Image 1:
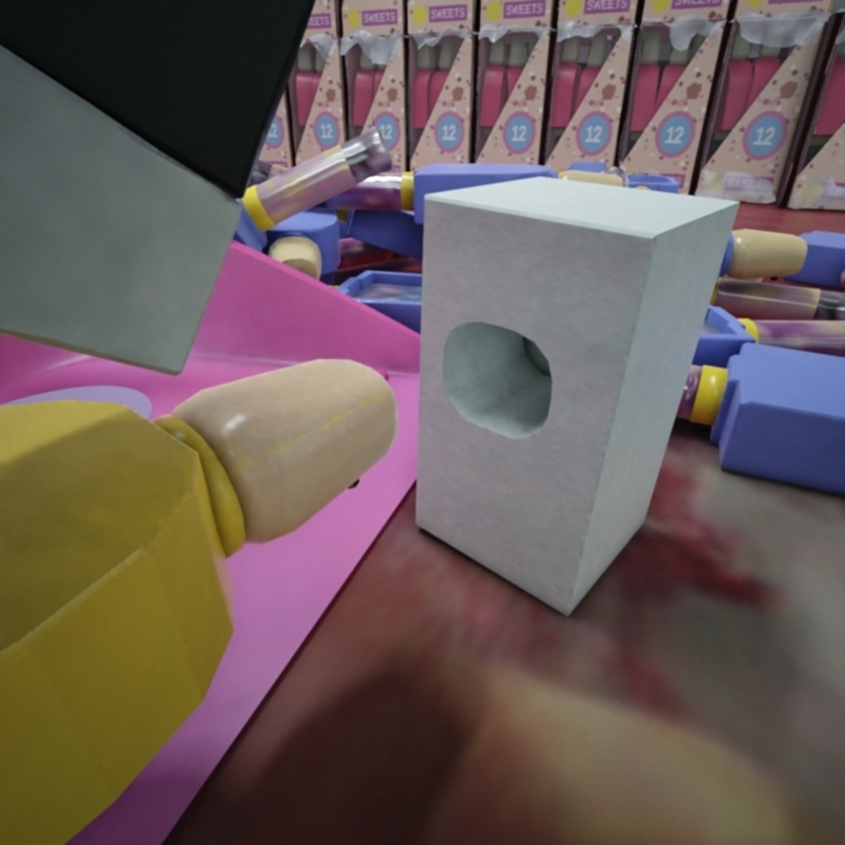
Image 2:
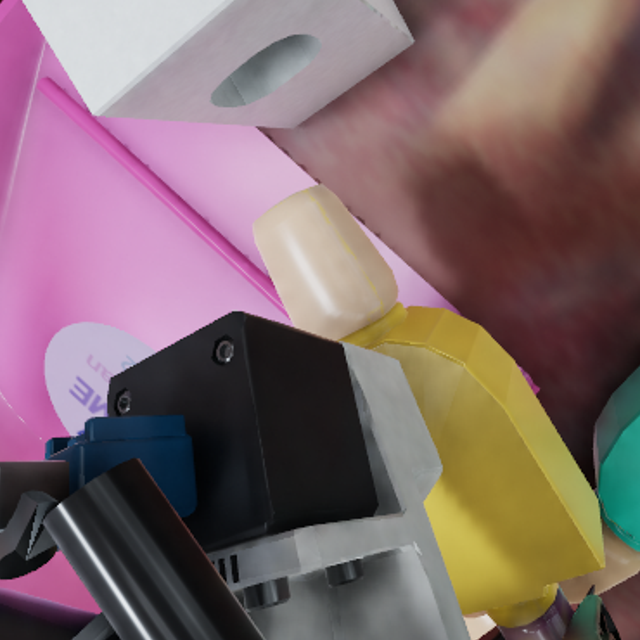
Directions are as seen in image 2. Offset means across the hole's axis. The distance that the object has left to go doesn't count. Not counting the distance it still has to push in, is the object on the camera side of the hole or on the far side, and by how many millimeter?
On the far side, 3.4 mm.
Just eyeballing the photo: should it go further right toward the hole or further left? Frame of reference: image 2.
It should go further right.
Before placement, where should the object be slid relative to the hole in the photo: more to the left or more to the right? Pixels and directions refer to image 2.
It should be slid more to the right.
